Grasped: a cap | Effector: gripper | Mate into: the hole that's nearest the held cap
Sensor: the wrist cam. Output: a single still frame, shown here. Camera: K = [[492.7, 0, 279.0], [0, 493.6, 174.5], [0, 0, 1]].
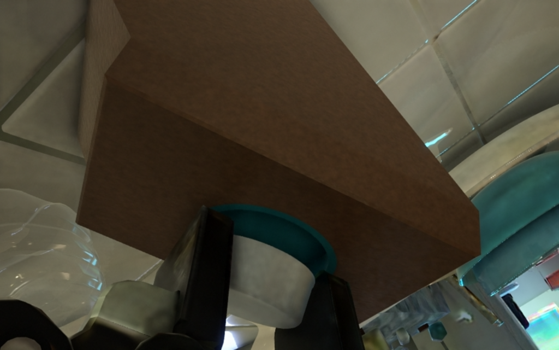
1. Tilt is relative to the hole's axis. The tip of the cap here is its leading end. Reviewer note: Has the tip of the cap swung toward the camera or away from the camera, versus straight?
The tip has swung 11° toward the camera.
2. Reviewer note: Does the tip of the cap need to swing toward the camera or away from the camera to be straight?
The tip needs to swing 11° away from the camera.
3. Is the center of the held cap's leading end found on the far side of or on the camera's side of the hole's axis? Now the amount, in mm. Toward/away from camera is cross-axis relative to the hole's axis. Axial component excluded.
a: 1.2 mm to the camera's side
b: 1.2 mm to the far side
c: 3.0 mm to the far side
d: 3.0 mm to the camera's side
d
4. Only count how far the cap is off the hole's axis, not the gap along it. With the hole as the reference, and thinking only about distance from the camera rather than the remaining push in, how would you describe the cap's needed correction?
Further from the camera
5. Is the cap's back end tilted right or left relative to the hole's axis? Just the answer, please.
Left
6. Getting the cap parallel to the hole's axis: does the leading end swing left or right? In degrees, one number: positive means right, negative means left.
-4
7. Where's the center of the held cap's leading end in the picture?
[257, 261]
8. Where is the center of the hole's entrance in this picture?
[261, 250]
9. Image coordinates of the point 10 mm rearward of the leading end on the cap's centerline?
[242, 302]
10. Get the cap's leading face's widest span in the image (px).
121
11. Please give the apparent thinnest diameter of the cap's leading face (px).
37
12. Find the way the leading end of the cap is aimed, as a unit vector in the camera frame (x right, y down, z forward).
[0.32, -0.82, 0.47]
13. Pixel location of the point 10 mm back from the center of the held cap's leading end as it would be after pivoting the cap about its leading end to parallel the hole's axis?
[246, 301]
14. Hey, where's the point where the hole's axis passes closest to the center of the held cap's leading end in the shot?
[256, 268]
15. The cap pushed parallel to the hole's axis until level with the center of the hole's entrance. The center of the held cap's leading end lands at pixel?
[262, 244]
